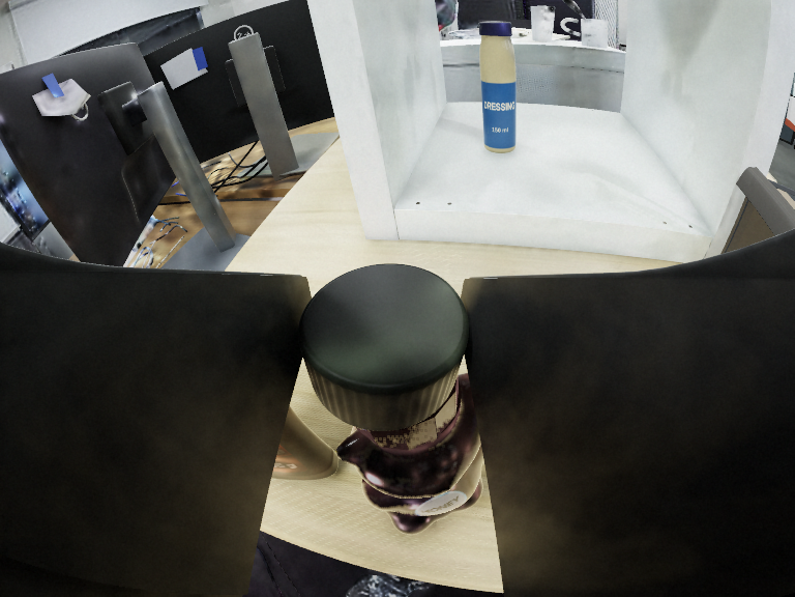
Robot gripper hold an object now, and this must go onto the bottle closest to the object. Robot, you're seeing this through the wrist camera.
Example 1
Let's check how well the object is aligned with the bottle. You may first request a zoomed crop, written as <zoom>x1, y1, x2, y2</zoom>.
<zoom>260, 240, 540, 520</zoom>
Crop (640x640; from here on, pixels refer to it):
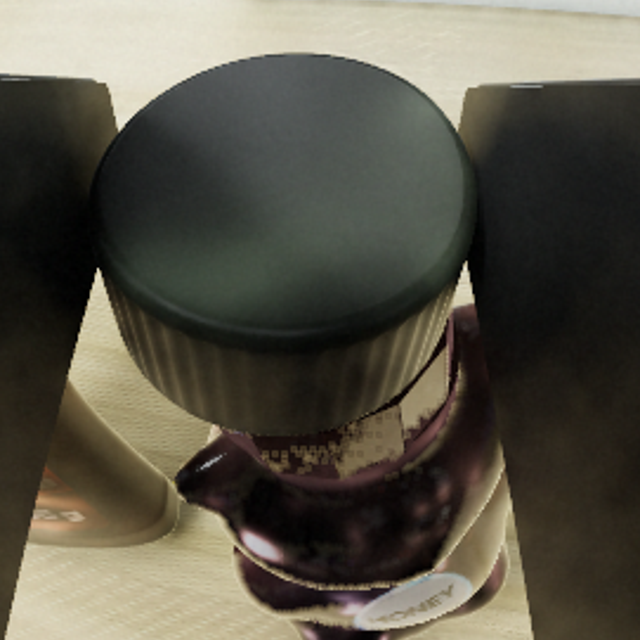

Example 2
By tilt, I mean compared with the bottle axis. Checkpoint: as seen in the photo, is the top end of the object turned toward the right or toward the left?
right

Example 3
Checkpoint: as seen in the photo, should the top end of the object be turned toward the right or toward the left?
left

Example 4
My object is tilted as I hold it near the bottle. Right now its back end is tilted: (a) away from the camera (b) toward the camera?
b

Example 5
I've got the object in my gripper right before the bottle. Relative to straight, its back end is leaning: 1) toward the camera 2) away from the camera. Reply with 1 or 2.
1
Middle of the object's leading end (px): (283,279)
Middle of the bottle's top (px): (309,302)
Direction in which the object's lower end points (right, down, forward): [-0.01, 0.66, 0.75]
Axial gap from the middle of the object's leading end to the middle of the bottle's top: 5 mm
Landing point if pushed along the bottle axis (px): (291,303)
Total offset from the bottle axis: 2 mm
